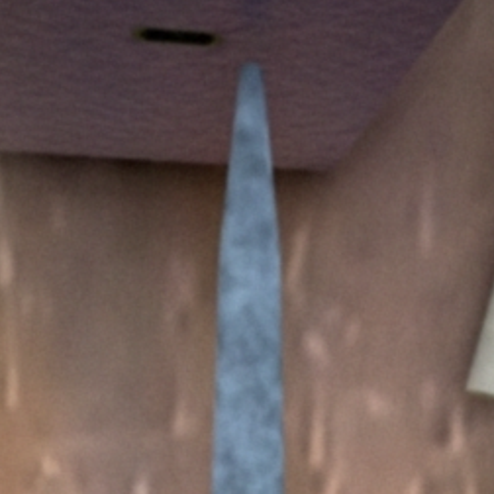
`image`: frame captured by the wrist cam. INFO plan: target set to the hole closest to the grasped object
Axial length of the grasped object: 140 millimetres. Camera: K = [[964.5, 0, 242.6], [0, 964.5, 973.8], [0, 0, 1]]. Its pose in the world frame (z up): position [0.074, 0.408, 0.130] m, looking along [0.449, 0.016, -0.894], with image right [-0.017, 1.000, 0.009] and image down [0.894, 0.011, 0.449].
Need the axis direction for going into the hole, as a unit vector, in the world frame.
[-1.00, 0.00, 0.00]
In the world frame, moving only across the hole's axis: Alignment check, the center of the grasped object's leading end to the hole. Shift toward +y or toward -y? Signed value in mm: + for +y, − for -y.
-5.6
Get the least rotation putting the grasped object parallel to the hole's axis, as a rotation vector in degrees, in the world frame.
[0, 10, -1]
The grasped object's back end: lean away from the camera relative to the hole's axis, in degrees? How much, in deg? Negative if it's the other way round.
-10
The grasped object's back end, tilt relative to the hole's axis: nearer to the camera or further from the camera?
Nearer
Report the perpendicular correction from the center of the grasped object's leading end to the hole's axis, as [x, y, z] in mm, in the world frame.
[0.0, -5.6, -0.4]
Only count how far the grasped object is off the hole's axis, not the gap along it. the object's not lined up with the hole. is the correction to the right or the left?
to the left
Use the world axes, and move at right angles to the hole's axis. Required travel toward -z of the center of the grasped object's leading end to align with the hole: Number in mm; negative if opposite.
0.4
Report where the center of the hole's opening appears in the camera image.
(177, 37)
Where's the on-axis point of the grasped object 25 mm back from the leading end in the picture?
(248, 439)
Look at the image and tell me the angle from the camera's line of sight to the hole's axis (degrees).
73°
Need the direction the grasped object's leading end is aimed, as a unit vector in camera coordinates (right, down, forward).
[0.00, -0.96, -0.29]
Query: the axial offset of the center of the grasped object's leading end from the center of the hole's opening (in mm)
1.9 mm
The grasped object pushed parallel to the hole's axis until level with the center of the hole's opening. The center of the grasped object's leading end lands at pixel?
(251, 36)
